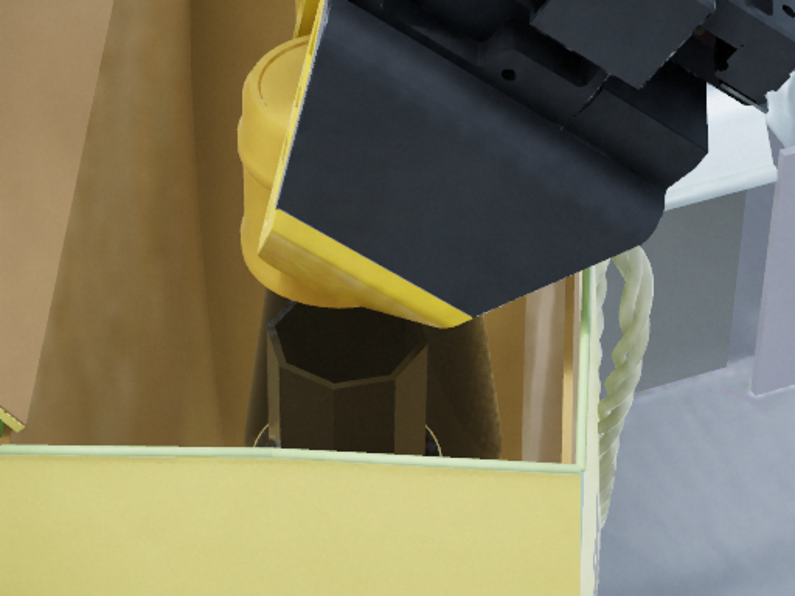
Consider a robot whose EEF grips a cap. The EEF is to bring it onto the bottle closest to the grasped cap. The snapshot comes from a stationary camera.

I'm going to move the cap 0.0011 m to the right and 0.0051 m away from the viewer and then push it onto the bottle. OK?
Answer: Not yet. That move goes the wrong way. Shift the cap 0.0011 m to the right and 0.0051 m toward the viewer. Then guide it straight on.
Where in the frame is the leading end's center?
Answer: [339, 244]
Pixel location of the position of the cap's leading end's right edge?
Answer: [438, 243]
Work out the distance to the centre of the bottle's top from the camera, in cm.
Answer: 48.5 cm
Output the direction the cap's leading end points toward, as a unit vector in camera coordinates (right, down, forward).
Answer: [-0.01, 0.76, 0.65]
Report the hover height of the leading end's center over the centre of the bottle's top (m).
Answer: 0.0161
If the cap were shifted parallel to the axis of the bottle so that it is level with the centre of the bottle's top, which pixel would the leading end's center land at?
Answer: [340, 314]
